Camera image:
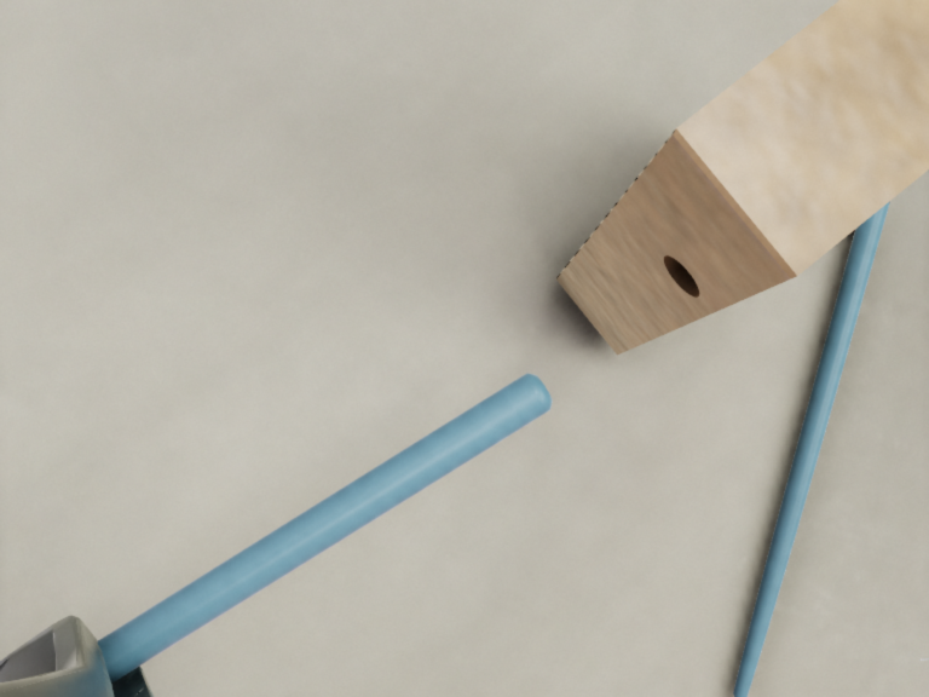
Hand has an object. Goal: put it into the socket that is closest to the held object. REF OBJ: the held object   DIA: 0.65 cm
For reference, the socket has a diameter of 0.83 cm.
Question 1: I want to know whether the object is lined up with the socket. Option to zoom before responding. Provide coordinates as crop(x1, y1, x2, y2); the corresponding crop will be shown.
crop(360, 130, 910, 680)
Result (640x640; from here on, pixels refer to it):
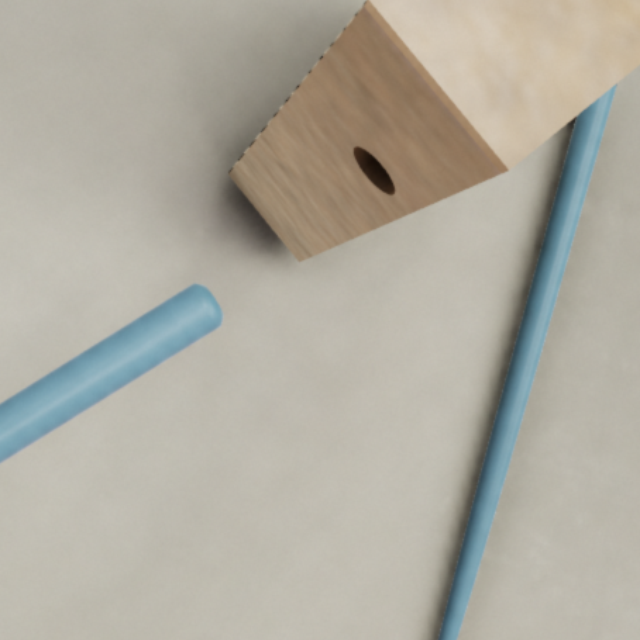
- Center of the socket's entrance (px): (374,171)
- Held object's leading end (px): (213,300)
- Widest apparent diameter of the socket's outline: 61 px
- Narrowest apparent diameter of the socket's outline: 19 px
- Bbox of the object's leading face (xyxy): [199, 278, 227, 322]
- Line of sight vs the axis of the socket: 72°
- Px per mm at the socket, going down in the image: 7.3

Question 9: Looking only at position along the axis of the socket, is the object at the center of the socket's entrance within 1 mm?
No
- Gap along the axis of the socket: 29 mm
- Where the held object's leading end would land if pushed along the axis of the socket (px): (387,161)

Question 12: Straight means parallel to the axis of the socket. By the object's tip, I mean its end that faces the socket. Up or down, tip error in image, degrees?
Down 7°

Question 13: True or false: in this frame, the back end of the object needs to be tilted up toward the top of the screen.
False

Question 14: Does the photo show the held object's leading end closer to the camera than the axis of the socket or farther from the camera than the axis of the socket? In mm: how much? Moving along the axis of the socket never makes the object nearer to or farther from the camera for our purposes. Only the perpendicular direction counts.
Closer, 7 mm

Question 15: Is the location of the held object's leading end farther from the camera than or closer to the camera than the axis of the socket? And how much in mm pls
Closer, 7 mm
